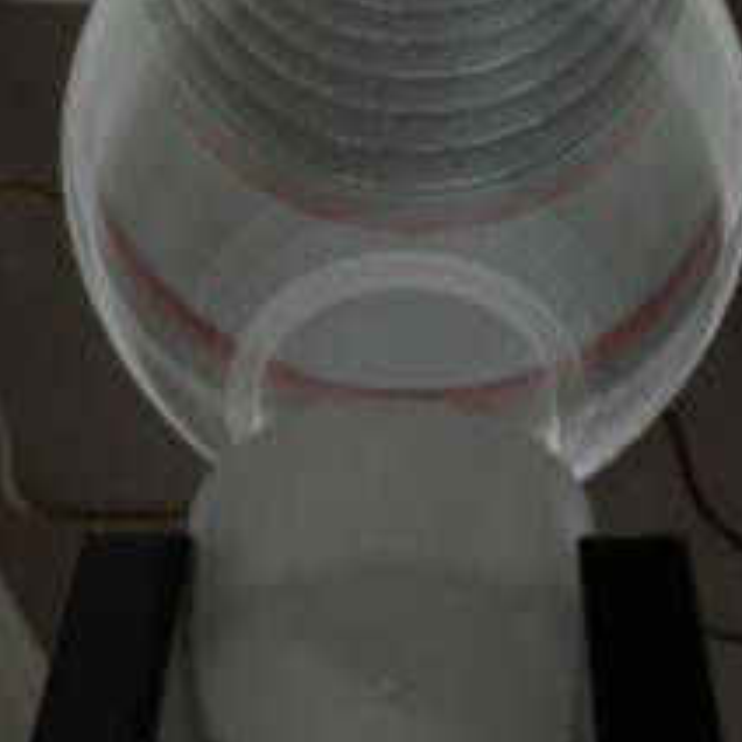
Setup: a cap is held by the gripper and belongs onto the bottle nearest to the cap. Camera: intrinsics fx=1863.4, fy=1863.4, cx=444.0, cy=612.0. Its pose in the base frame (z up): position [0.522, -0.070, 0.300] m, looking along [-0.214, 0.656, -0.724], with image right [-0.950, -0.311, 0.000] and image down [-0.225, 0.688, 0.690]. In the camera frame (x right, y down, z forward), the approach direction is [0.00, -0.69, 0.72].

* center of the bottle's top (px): (406, 414)
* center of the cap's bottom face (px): (392, 544)
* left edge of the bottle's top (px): (225, 409)
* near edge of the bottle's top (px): (411, 259)
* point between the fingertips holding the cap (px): (391, 653)
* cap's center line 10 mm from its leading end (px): (391, 660)
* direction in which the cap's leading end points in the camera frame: [-0.01, -0.77, 0.64]
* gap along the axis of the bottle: 0.0237 m
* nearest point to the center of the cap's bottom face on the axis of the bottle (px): (401, 620)
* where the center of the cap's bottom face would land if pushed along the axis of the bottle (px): (398, 340)

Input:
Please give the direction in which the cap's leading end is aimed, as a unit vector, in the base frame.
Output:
[0.05, -0.11, -0.99]

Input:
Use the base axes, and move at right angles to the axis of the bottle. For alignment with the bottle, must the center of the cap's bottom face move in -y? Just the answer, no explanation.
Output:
no

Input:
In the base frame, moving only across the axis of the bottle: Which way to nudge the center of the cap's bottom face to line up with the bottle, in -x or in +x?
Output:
-x

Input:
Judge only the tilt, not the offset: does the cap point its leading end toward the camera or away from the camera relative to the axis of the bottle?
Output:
toward

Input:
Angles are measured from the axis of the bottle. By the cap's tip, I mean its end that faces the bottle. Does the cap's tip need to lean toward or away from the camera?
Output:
It needs to lean away from the camera.

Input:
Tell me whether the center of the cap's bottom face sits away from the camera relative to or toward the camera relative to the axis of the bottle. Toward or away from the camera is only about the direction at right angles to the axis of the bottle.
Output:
toward
